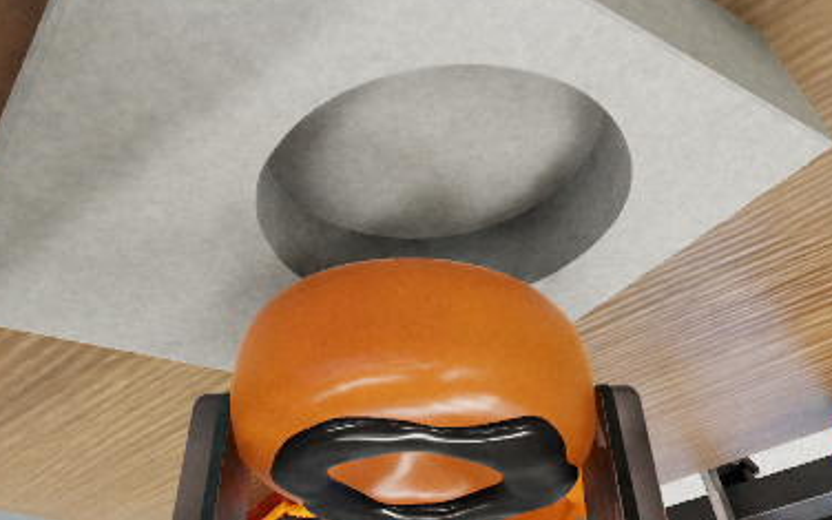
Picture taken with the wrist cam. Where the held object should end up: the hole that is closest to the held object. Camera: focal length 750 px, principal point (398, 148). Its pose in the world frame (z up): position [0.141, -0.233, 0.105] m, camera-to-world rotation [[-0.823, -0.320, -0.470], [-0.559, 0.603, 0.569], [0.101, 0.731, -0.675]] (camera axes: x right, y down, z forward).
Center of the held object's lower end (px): (412, 335)
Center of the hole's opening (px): (447, 206)
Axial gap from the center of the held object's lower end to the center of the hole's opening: 9.4 mm
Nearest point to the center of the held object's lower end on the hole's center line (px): (455, 253)
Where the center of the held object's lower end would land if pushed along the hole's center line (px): (406, 290)
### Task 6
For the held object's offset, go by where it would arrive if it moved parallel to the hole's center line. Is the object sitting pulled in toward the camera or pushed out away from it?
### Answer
Pushed out away from the camera, 23.6 mm.
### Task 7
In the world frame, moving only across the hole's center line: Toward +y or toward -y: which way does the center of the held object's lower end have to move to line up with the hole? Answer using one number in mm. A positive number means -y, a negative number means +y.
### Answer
24.0
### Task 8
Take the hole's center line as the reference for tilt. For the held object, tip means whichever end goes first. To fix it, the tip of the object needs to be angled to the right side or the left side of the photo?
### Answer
It needs to be angled to the left side.
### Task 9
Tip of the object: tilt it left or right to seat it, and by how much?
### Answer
Left by 6°
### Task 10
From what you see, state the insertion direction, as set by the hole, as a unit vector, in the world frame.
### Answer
[0.00, 0.00, -1.00]
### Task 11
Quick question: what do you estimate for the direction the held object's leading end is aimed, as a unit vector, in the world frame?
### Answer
[-0.07, -0.07, -1.00]
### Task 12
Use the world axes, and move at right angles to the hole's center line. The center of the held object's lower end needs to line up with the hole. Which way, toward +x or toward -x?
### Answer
+x
